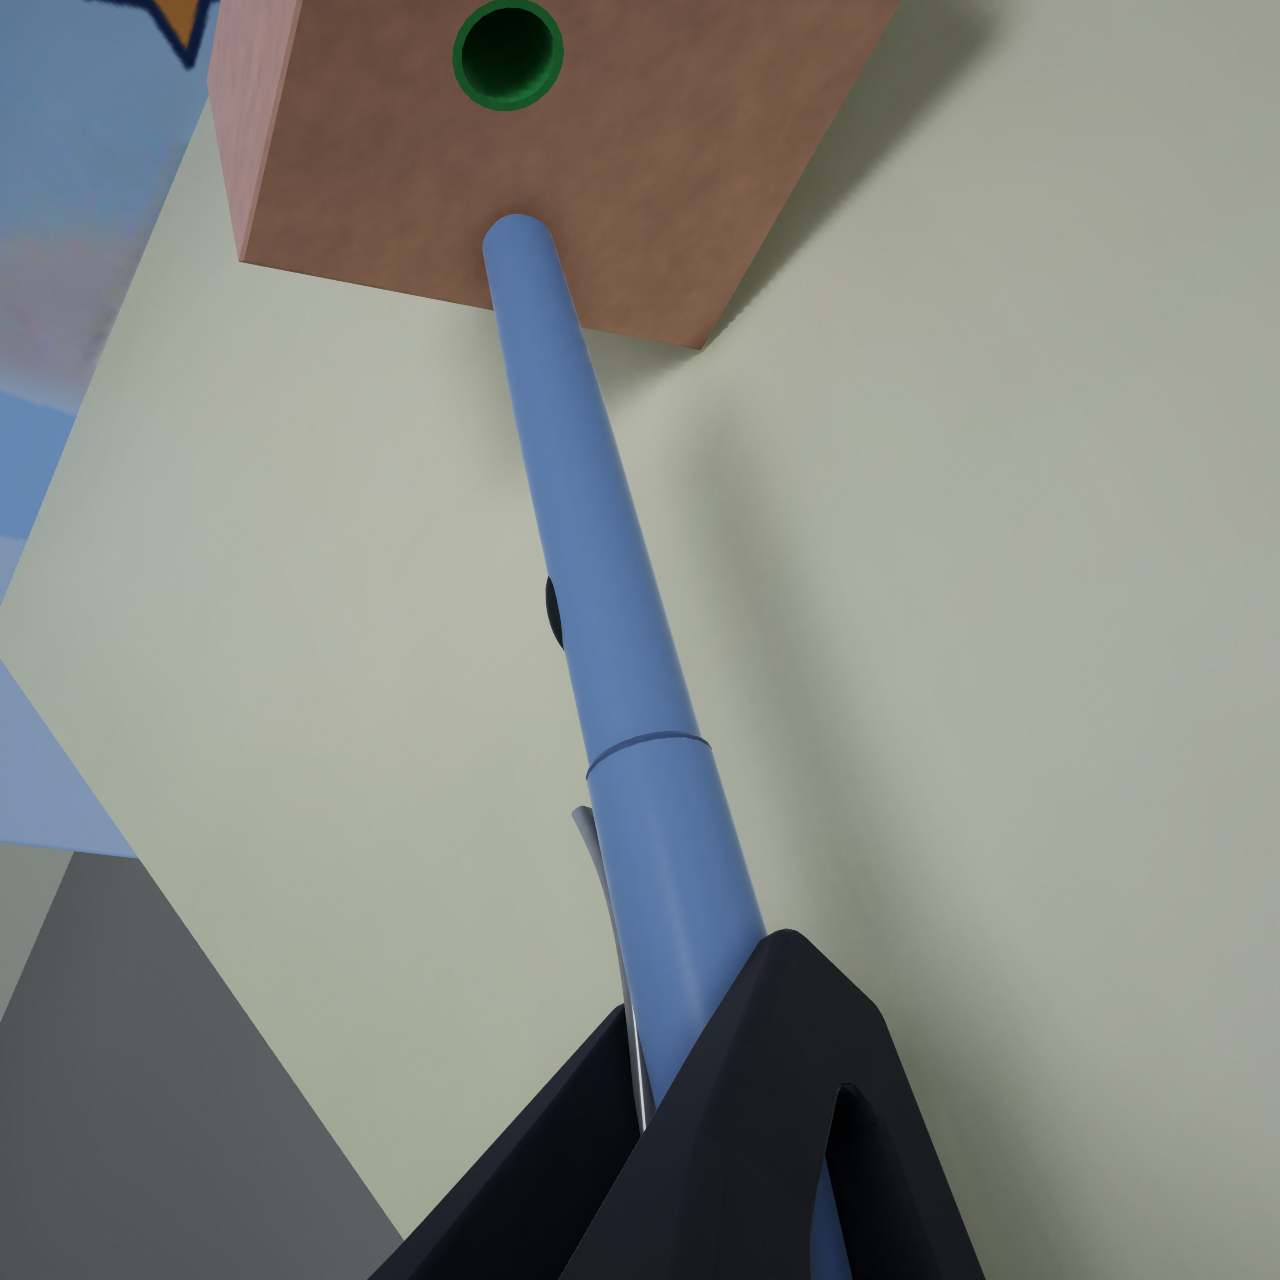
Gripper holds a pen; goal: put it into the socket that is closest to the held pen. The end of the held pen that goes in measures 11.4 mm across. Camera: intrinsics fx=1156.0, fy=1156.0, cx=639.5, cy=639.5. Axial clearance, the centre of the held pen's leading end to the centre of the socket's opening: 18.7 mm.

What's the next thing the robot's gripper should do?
Tilt the pen's tail end 5° right, pivoting on its leading end. Move the pen 9 mm right and 13 mm towards the camera. Then push it straight in.
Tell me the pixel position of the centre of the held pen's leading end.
(515, 236)
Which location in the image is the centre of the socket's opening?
(508, 56)
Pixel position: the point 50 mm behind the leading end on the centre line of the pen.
(583, 506)
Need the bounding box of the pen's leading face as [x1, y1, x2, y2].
[482, 208, 548, 263]
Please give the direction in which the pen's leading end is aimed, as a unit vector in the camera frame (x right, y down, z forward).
[-0.22, -0.82, 0.52]
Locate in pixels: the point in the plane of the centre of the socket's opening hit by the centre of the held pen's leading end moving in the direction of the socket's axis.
(485, 163)
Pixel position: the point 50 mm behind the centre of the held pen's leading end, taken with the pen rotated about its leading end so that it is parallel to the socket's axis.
(616, 487)
